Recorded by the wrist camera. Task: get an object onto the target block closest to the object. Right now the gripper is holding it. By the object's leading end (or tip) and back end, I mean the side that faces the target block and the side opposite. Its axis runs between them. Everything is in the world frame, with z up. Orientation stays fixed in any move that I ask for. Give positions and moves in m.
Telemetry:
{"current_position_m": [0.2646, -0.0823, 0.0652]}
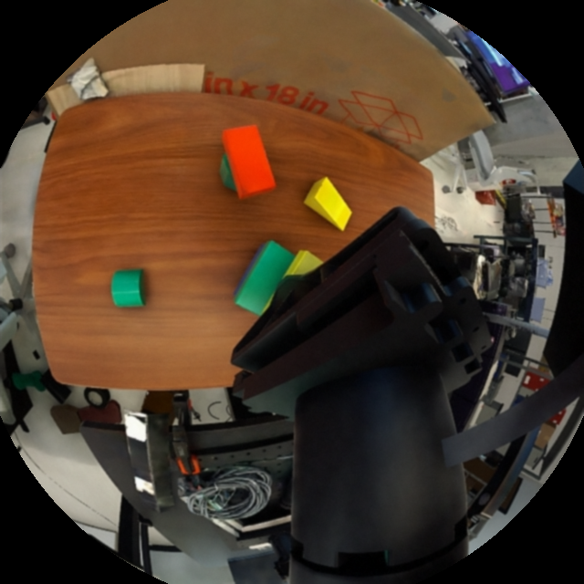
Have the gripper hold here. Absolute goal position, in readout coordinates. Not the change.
[0.2646, -0.0823, 0.0652]
